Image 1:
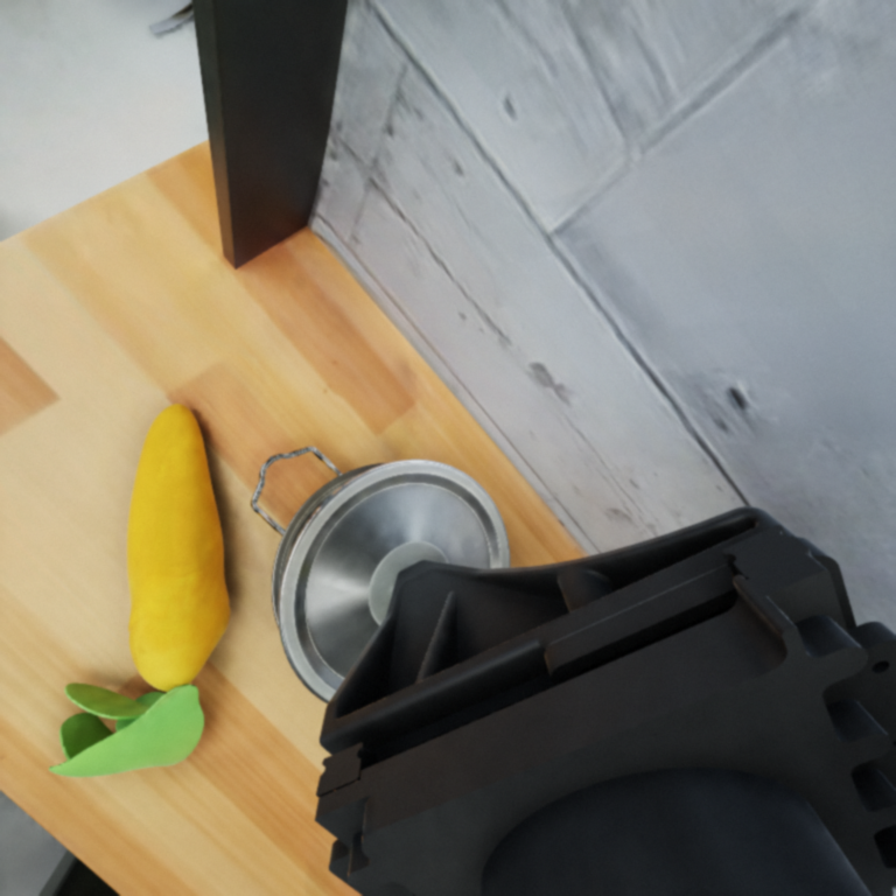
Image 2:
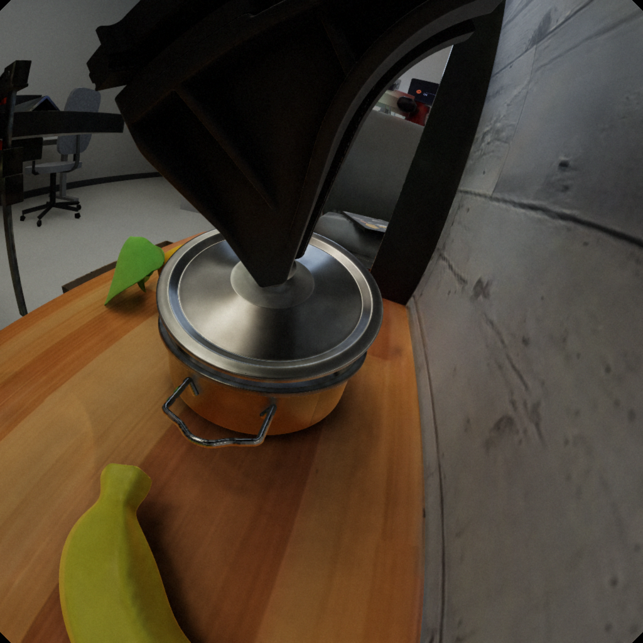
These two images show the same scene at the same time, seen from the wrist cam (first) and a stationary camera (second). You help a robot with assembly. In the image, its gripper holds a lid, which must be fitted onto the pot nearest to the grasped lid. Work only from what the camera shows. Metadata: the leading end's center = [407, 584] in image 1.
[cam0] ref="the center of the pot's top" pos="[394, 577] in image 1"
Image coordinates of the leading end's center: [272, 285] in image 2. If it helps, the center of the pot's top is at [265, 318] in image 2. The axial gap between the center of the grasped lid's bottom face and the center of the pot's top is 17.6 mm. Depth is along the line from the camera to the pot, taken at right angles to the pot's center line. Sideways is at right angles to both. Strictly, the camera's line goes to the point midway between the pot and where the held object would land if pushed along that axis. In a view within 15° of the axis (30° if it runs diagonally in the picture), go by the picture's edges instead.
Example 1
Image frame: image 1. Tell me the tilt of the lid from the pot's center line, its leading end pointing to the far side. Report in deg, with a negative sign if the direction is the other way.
-17
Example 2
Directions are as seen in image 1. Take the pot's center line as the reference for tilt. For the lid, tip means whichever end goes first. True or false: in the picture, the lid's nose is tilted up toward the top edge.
True
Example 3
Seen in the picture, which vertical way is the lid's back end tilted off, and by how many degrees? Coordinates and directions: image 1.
Down, 2°
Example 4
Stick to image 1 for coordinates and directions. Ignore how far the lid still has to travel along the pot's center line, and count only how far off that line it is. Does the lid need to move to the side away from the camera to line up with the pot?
No
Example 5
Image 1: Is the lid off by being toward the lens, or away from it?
Away from the lens, 2 mm.
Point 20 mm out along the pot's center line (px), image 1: [405, 584]
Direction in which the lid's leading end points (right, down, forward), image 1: [-0.53, -0.07, 0.85]
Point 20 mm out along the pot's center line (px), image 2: [272, 279]
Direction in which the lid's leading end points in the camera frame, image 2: [-0.21, 0.67, 0.71]
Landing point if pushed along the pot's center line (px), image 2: [265, 319]
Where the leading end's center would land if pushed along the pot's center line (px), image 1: [397, 578]
